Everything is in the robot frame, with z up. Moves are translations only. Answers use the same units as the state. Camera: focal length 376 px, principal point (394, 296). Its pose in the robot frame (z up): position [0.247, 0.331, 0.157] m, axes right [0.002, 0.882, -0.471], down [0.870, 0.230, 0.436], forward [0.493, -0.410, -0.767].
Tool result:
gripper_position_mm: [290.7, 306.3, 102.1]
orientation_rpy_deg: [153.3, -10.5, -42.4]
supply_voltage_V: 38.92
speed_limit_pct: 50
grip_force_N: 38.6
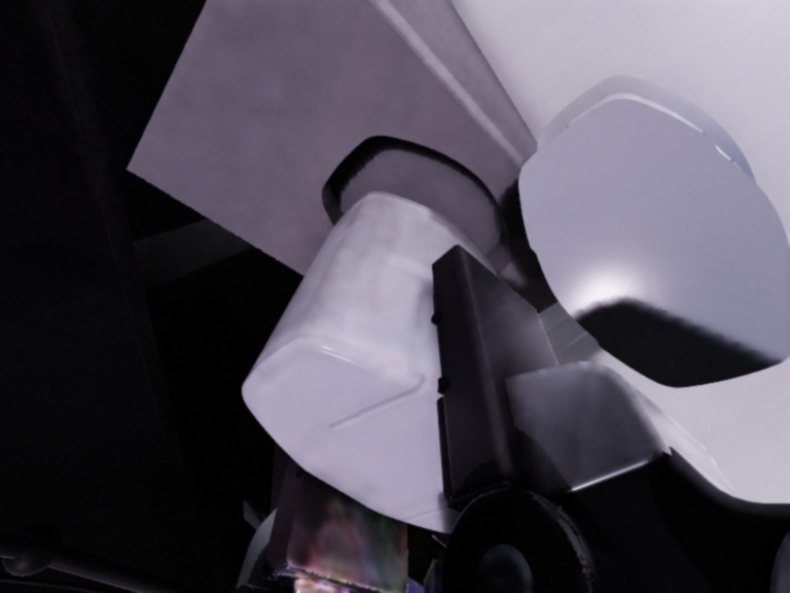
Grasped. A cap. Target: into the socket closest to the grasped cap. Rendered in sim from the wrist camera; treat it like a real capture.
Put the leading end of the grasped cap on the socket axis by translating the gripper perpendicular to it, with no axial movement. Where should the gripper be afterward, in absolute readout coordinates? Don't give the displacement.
[286.2, 307.8, 102.5]
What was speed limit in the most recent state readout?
50%
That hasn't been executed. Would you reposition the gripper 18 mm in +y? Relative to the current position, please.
[0.0, 18.0, 0.0]
